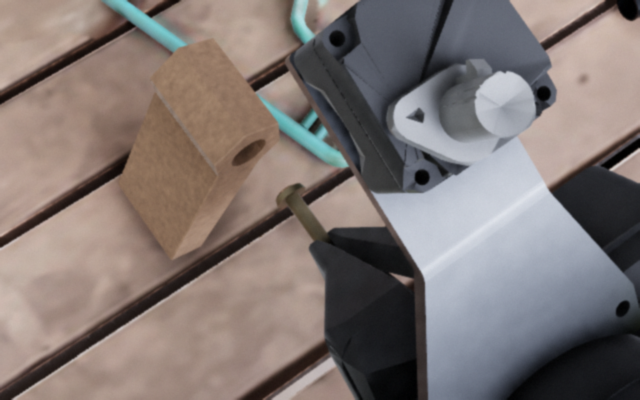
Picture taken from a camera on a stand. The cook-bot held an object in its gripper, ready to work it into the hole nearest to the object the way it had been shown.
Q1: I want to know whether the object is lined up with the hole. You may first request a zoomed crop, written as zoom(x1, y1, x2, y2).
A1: zoom(190, 100, 360, 270)
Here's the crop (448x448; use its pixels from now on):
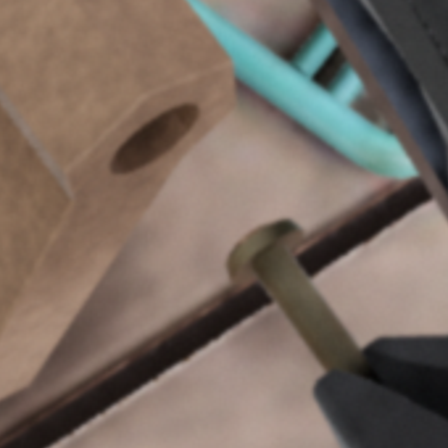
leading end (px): (252, 236)
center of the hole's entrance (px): (154, 139)
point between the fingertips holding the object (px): (368, 402)
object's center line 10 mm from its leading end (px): (303, 306)
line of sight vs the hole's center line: 71 deg
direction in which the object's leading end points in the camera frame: [-0.58, -0.79, 0.21]
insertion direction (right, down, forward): [-0.59, -0.77, 0.23]
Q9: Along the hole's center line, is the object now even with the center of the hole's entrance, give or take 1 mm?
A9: no
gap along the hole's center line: 15.0 mm
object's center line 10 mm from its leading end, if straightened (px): (304, 305)
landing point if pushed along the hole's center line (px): (176, 135)
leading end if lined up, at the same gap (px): (231, 241)
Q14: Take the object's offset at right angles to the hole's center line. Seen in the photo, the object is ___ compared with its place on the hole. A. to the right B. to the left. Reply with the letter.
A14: A
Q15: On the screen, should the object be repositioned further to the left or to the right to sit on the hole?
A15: It should be repositioned further to the left.
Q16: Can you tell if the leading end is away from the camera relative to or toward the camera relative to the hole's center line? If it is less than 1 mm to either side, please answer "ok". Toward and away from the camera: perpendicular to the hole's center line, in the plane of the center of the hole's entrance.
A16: away
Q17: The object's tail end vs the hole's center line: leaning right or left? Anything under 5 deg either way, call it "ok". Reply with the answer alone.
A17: ok
